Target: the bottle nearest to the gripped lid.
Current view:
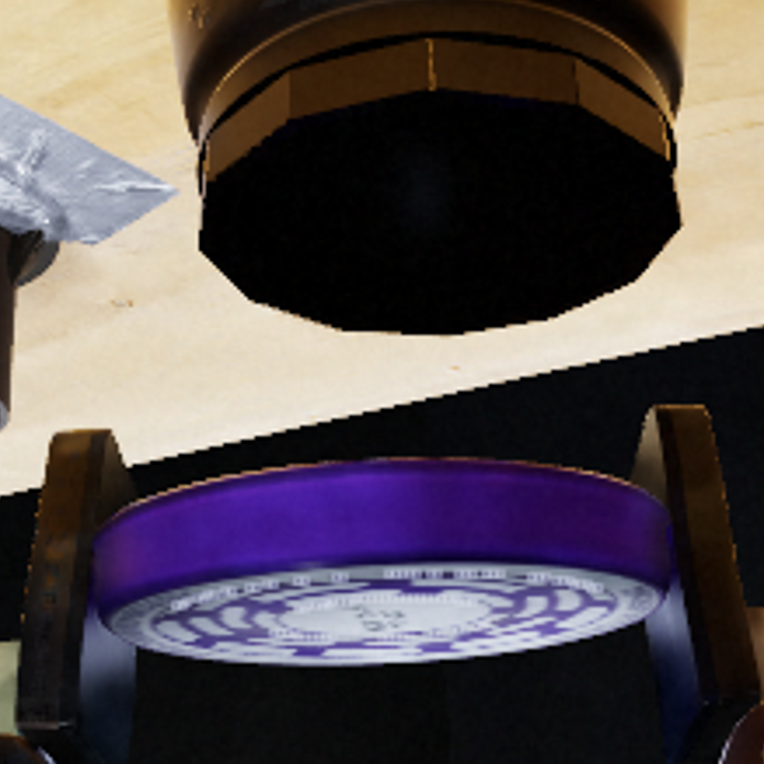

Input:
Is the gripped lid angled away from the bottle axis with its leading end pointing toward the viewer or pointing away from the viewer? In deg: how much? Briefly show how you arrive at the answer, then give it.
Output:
Leading end at (381, 545)
10 mm back along its center line: (385, 630)
If it were straight, that would be at (384, 630)
The difference has a component of 0.4 px away from the viewer
At about 1.67 px/mm, that's 0.4 / 1.67 = 0.2 mm
Its rear end leans asin(0.2 / 10) = 1° that way, so its leading end points toward the viewer
Answer: Toward, 1°
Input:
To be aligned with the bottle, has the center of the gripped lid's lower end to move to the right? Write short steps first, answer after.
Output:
Leading end at (381, 545), bottle at (441, 236)
Gap along the axis ≈ 36.9 mm
Pushed straight on, it lands at (372, 263)
Its miss has a component of 70.1 px to the left
Scale that way ≈ 8.04 px/mm
Offset = 70.1 / 8.04 = 8.7 mm
Answer: Yes
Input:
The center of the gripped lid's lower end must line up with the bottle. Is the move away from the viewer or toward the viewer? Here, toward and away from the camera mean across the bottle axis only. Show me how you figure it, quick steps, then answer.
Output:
Leading end at (381, 545), bottle at (441, 236)
Gap along the axis ≈ 36.9 mm
Pushed straight on, it lands at (372, 263)
Its miss has a component of 24.3 px away from the viewer
Scale that way ≈ 3.89 px/mm
Offset = 24.3 / 3.89 = 6.2 mm
Answer: Toward
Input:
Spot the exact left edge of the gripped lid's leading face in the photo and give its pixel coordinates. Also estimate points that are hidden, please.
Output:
(100, 559)
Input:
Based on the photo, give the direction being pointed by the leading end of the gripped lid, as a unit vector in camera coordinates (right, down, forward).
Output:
[-0.06, -0.95, 0.30]
